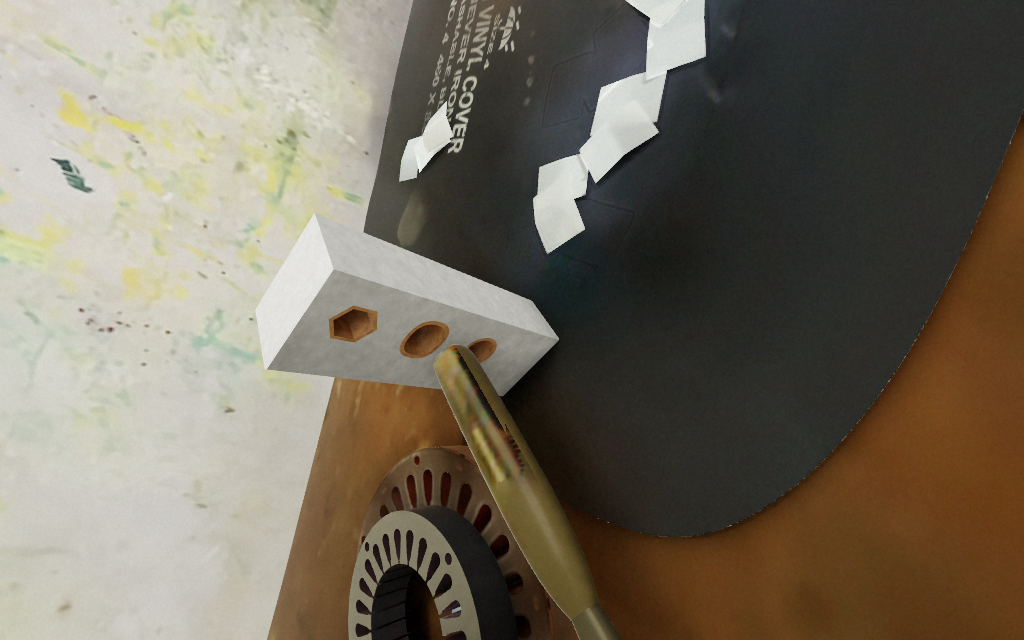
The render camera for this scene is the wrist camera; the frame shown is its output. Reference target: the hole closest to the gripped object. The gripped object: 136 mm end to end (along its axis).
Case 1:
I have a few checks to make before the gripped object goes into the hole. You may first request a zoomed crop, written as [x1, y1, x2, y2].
[310, 230, 580, 500]
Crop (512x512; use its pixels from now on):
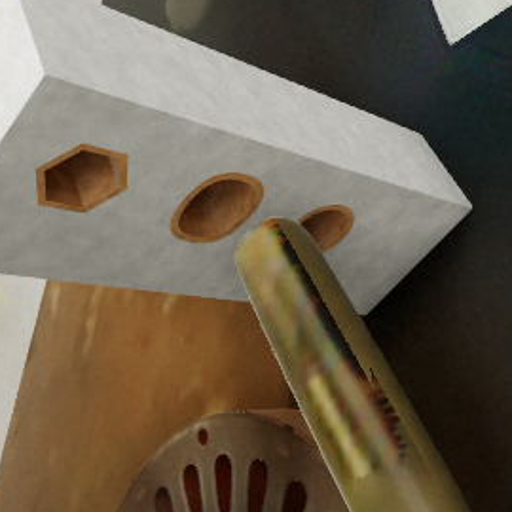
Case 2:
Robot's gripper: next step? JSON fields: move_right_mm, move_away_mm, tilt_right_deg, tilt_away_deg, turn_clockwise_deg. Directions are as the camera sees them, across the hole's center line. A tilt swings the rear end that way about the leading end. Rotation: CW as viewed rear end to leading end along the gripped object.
{"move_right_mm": -5.0, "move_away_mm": 3.2, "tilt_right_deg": -1, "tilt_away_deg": -1, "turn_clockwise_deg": 0}
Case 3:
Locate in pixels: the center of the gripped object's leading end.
(264, 235)
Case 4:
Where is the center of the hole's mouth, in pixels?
(217, 209)
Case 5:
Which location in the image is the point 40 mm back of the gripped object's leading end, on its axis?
(381, 459)
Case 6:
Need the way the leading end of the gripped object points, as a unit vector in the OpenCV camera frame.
[-0.46, -0.69, 0.56]
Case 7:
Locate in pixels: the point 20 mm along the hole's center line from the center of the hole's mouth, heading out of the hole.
(260, 302)
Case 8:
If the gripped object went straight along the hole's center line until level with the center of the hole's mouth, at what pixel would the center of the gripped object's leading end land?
(240, 185)
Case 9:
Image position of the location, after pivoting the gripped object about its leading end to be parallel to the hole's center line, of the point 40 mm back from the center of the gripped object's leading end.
(376, 461)
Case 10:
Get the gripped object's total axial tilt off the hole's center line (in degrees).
1.2 degrees
